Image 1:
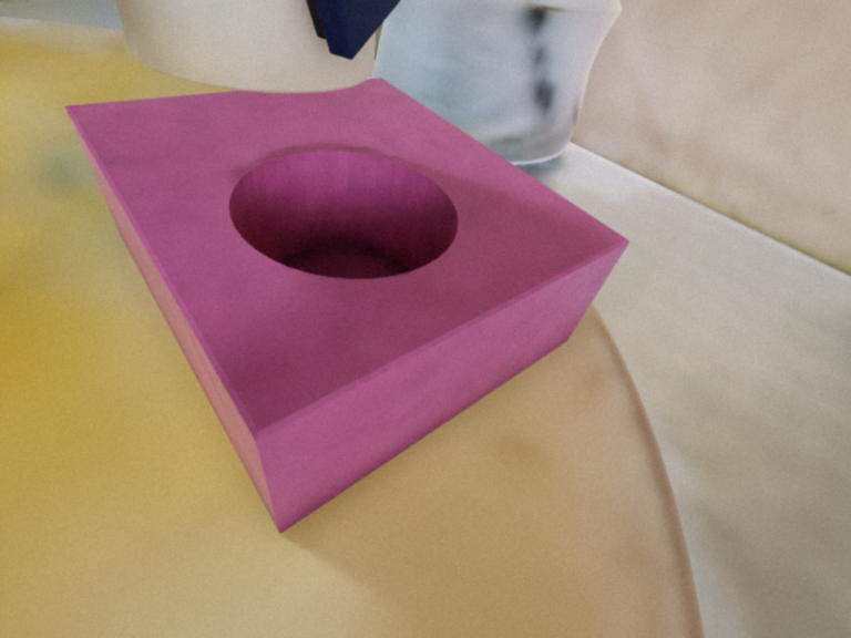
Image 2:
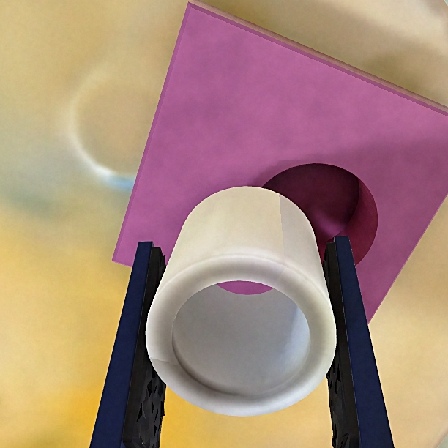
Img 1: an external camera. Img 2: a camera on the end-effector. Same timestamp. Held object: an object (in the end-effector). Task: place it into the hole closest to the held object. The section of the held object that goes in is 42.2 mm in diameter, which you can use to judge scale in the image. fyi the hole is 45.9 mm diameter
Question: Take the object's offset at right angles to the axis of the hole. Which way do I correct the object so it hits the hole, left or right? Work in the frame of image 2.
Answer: right

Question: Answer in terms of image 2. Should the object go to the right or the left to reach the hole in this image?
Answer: The right

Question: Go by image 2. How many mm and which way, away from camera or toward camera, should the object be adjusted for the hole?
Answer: 6.3 mm away from the camera.

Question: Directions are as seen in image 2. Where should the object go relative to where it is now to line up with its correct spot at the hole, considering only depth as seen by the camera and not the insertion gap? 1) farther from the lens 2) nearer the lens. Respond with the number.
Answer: 1

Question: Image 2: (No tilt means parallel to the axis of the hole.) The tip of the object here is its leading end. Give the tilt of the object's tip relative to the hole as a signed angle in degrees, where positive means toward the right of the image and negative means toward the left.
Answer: +3°

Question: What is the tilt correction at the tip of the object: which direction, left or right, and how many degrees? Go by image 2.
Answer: Left, 3°

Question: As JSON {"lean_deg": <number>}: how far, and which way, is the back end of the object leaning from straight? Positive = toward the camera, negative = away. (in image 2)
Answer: {"lean_deg": 4}
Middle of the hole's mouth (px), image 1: (349, 204)
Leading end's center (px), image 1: (261, 58)
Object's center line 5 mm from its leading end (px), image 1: (257, 27)
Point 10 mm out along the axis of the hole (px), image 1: (351, 158)
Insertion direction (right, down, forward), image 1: [-0.16, 0.68, 0.72]
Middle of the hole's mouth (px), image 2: (311, 227)
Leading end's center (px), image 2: (247, 251)
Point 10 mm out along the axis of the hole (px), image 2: (315, 240)
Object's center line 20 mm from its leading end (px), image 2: (245, 282)
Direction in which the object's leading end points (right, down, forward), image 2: [0.02, -0.43, 0.90]
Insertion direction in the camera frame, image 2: [-0.03, -0.48, 0.88]
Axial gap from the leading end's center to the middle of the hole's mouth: 20.4 mm
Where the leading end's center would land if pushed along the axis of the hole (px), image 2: (245, 223)
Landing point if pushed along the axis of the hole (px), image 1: (271, 160)

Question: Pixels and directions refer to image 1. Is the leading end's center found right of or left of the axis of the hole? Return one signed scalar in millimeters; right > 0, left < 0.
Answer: -15.9

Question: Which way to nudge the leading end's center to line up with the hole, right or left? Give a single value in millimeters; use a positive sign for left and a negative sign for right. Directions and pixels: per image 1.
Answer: -15.9

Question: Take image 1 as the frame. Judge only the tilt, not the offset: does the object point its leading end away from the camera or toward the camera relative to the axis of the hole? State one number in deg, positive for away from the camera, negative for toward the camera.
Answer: -4
